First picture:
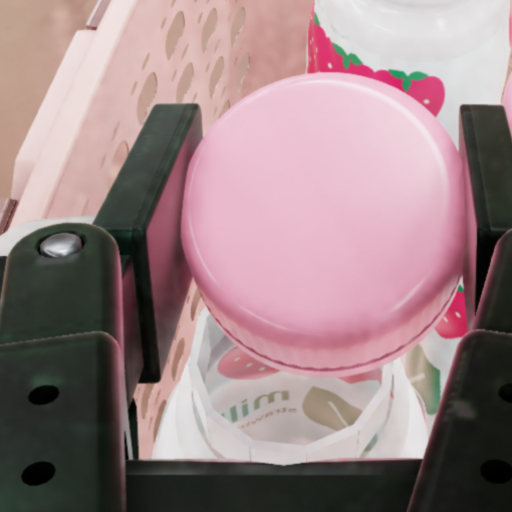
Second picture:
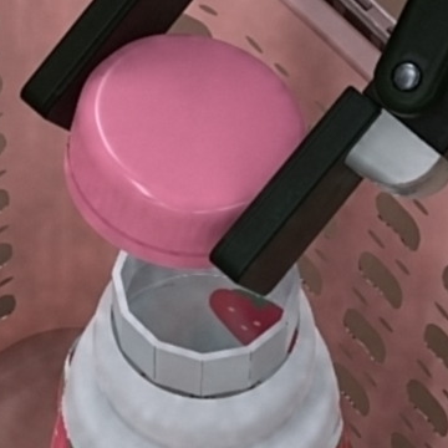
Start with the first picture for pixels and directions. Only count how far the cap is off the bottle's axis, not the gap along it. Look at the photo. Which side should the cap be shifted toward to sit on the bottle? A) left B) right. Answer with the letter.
A

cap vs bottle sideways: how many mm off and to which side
5.5 mm, right

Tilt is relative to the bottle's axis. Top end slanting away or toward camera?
toward

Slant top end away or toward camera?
away

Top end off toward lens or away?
toward

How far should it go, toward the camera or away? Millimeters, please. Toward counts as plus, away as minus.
+2.3 mm

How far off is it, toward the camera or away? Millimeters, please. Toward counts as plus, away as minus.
-2.3 mm

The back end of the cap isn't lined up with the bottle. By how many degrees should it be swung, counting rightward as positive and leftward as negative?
+4°

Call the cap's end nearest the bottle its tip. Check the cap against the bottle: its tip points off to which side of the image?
Right
